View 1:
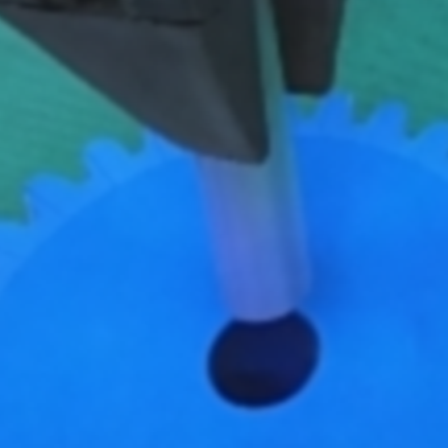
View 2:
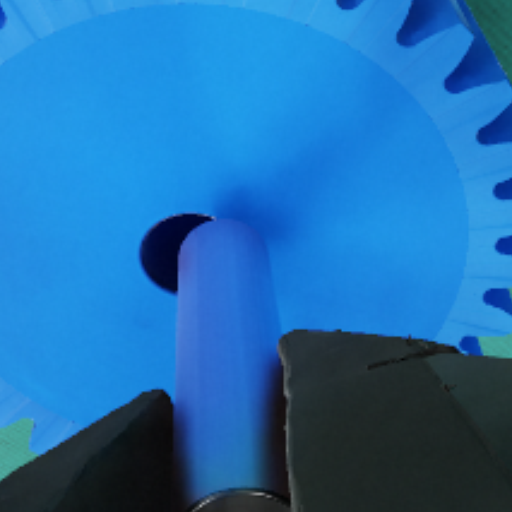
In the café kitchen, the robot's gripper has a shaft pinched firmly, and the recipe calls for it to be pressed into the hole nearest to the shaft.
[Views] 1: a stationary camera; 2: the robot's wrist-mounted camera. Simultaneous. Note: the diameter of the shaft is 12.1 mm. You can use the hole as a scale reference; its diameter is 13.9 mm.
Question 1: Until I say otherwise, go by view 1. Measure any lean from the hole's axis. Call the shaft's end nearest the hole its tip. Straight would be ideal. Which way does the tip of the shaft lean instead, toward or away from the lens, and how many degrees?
Toward the lens, 9.9°
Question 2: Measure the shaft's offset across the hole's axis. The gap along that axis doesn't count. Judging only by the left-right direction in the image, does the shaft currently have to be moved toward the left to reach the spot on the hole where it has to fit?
Yes
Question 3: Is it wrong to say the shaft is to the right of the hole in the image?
No
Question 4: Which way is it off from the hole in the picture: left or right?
Right
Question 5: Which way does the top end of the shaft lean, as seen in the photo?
Left
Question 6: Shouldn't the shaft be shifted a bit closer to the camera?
Yes
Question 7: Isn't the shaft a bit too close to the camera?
No
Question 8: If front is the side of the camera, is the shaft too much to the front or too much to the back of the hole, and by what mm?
Too much to the back, 6 mm.
